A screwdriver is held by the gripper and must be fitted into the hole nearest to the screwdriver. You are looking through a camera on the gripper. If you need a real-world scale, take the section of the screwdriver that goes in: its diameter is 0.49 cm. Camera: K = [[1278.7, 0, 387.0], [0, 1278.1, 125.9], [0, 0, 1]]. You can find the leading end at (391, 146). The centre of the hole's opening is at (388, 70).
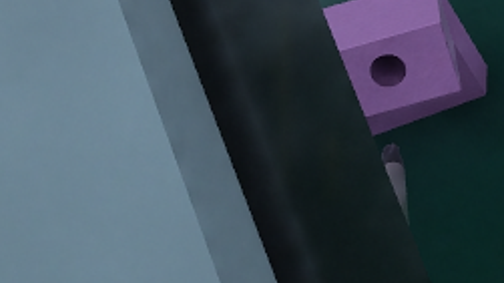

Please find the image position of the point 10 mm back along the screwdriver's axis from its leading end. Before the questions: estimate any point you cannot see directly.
(392, 164)
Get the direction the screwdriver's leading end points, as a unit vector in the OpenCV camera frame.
[-0.01, -0.38, 0.93]
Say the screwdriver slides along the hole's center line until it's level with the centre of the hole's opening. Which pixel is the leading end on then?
(388, 100)
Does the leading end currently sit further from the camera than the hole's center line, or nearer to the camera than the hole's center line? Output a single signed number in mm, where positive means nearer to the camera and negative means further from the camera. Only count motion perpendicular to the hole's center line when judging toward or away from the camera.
-8
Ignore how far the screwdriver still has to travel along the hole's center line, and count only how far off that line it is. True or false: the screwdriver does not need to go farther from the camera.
True
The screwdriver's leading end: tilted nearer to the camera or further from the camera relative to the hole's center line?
further
